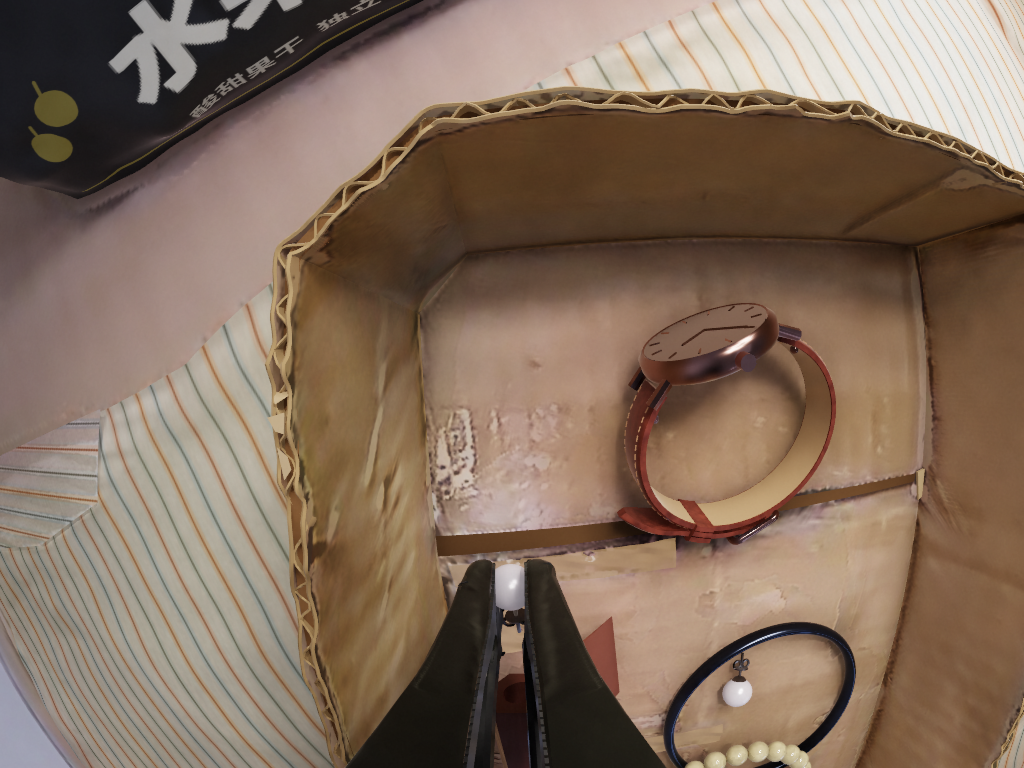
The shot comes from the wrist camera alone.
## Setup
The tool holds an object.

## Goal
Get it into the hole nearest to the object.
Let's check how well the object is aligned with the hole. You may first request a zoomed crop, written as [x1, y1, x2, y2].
[420, 500, 680, 760]
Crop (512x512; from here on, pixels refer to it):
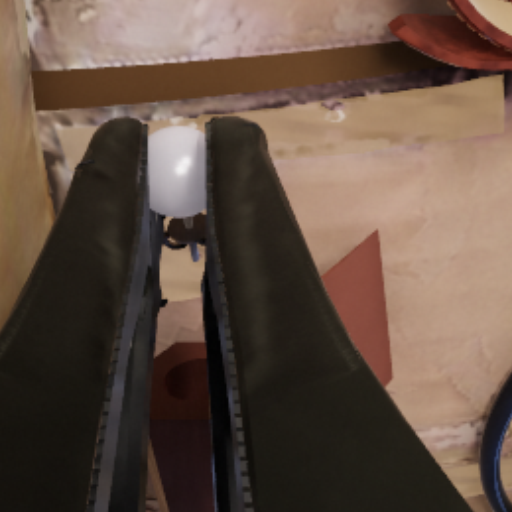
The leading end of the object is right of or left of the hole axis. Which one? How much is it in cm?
right, 0.24 cm
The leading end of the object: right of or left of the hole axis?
right
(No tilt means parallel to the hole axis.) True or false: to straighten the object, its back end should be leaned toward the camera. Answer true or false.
false
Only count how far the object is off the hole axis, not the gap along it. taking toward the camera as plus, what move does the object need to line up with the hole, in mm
-1.6 mm
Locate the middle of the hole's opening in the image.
(197, 378)
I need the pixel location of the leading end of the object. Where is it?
(196, 260)
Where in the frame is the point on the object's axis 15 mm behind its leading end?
(176, 160)
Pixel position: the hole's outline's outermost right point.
(232, 372)
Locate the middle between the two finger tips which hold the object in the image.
(178, 156)
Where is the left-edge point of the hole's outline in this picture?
(162, 385)
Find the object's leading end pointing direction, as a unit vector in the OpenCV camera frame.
[0.14, 0.94, 0.32]
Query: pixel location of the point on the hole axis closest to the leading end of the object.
(172, 257)
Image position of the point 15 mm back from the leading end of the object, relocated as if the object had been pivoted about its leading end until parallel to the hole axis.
(173, 141)
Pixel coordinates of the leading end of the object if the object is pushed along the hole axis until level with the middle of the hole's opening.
(220, 382)
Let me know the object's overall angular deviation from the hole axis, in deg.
15°
